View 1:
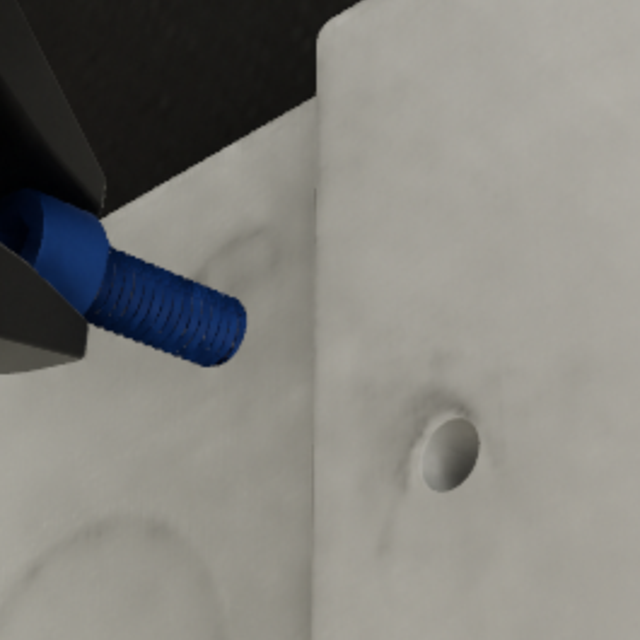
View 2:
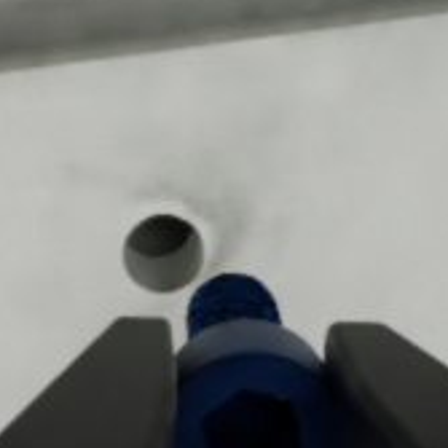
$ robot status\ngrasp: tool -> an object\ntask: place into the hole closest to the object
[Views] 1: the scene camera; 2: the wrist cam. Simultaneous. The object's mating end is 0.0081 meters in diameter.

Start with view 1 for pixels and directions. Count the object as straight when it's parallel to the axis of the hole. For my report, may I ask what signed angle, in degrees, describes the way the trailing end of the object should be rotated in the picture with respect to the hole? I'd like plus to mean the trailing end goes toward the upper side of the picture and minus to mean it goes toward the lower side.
+4°
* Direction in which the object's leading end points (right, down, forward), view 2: [0.05, -0.23, 0.97]
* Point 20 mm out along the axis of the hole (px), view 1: [331, 398]
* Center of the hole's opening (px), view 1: [448, 454]
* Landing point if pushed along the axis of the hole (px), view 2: [197, 217]
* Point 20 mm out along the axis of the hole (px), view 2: [177, 311]
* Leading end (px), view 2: [231, 315]
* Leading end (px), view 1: [221, 333]
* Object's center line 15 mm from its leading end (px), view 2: [241, 373]
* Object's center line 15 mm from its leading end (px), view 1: [110, 289]

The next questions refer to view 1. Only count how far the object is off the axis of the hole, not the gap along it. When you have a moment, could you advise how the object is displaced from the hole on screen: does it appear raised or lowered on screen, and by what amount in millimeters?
Raised, 1.2 mm

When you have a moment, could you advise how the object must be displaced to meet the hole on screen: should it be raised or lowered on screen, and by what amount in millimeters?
Lowered, 1.2 mm
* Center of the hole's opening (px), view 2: [163, 254]
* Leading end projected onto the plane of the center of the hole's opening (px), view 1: [425, 432]
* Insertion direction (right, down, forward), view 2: [-0.01, -0.25, 0.97]

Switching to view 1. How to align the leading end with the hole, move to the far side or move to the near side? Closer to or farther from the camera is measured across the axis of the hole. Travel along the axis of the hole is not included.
Near side

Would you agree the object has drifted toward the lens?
No
